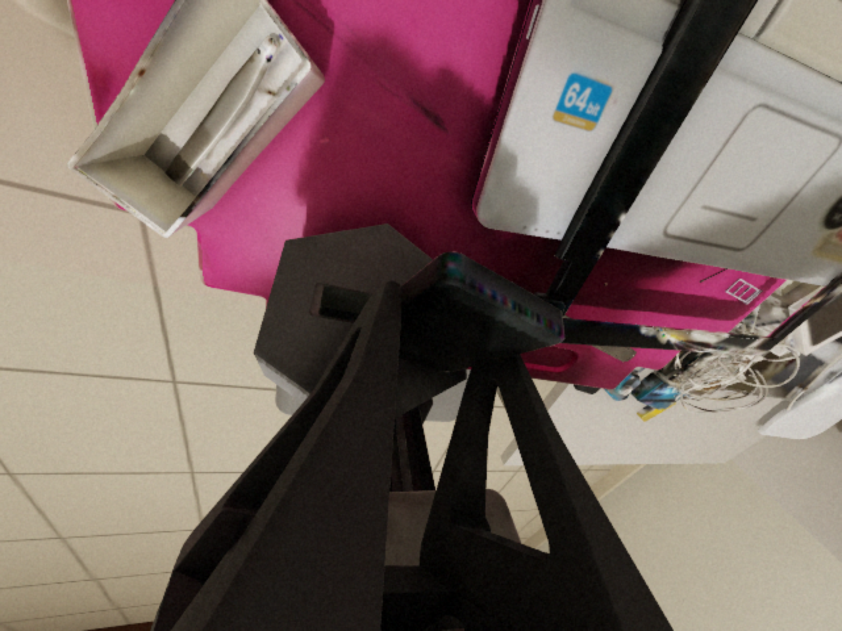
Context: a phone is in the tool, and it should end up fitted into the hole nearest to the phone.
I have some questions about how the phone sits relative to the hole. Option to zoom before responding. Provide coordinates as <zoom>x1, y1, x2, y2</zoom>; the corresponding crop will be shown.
<zoom>230, 180, 540, 490</zoom>
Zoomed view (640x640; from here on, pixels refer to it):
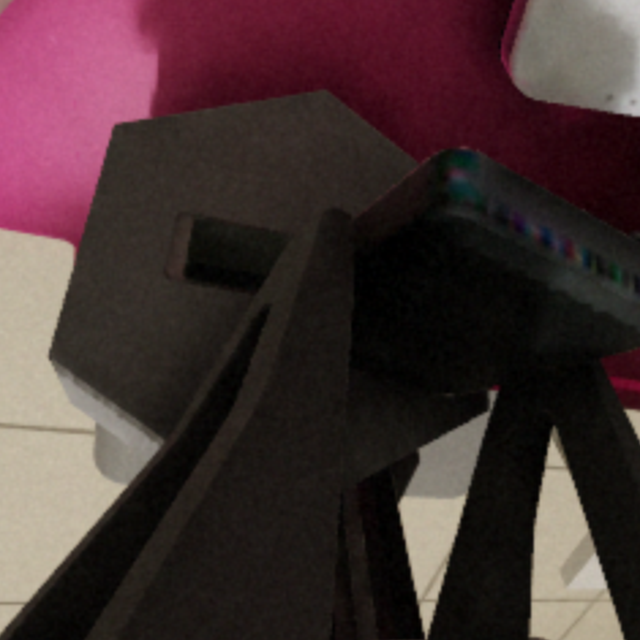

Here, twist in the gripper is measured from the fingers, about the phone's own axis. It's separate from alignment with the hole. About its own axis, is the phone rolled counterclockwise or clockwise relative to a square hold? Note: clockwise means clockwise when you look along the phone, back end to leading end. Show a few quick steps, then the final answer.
Across its leading end, its midline runs from (359, 372) to (366, 327)
Square in the fingers, that would run from (358, 371) to (367, 328)
So it's rolled about 2° counterclockwise
Answer: counterclockwise

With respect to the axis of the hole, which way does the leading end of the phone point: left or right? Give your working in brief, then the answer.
Leading end at (363, 349)
50 mm back along its center line: (564, 256)
If it were straight, that would be at (501, 233)
The difference has a component of 67.9 px right
At about 7.15 px/mm, that's 67.9 / 7.15 = 9.5 mm
Its back end leans asin(9.5 / 50) = 11° that way, so its leading end points left
Answer: left

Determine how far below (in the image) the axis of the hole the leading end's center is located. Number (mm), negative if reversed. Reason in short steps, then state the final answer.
Leading end at (363, 349), hole at (308, 270)
Gap along the axis ≈ 5.2 mm
Pushed straight in, it lands at (354, 356)
Its miss has a component of 80.0 px down in the image
Scale that way ≈ 4.68 px/mm
Offset = 80.0 / 4.68 = 17.1 mm
Answer: 17.1

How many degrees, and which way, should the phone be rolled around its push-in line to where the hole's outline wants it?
6° counterclockwise.

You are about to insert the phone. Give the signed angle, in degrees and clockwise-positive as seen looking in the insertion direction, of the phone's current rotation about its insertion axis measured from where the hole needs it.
+6°

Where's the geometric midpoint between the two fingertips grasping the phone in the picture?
(446, 282)

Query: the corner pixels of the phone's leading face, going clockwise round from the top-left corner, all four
(269, 293), (450, 357), (446, 399), (257, 339)

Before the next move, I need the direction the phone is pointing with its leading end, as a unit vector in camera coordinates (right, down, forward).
[-0.54, 0.32, 0.78]

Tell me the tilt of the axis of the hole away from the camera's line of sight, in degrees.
27

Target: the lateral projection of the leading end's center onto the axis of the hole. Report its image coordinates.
(314, 259)

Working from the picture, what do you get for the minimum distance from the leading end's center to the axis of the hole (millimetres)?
20.0
